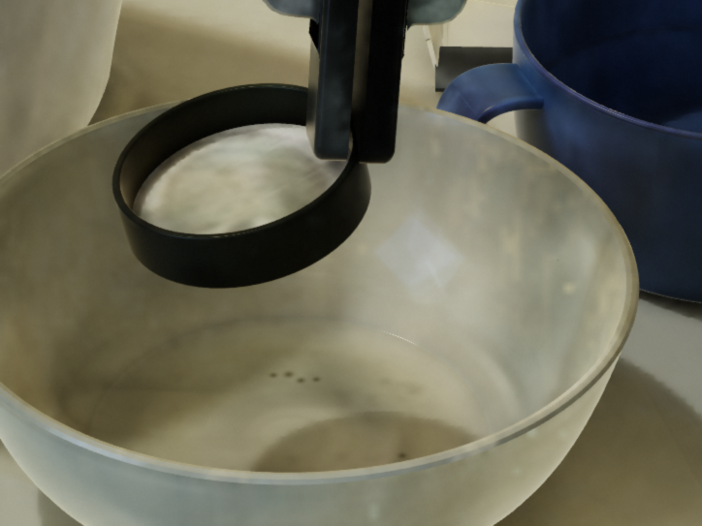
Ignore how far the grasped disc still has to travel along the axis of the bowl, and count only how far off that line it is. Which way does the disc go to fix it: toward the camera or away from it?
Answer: Away from the camera, 2 mm.
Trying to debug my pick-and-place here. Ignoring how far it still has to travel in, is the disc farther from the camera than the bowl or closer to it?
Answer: Closer
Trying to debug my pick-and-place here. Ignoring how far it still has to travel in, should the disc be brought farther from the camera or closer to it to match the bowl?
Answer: Farther
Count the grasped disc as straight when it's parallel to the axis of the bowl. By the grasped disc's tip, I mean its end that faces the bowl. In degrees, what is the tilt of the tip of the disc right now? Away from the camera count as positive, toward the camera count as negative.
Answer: +5°
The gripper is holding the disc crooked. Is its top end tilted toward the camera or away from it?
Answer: toward
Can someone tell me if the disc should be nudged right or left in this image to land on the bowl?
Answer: It should be nudged right.
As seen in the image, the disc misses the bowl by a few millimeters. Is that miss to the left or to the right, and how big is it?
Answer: To the left, 8 mm
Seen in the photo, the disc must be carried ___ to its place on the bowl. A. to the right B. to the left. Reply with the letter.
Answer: A
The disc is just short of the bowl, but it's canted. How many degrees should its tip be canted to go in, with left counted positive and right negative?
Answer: +12°
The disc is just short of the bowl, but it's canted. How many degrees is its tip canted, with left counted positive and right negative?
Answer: -12°
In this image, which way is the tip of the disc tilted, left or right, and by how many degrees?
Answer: Right, 12 degrees
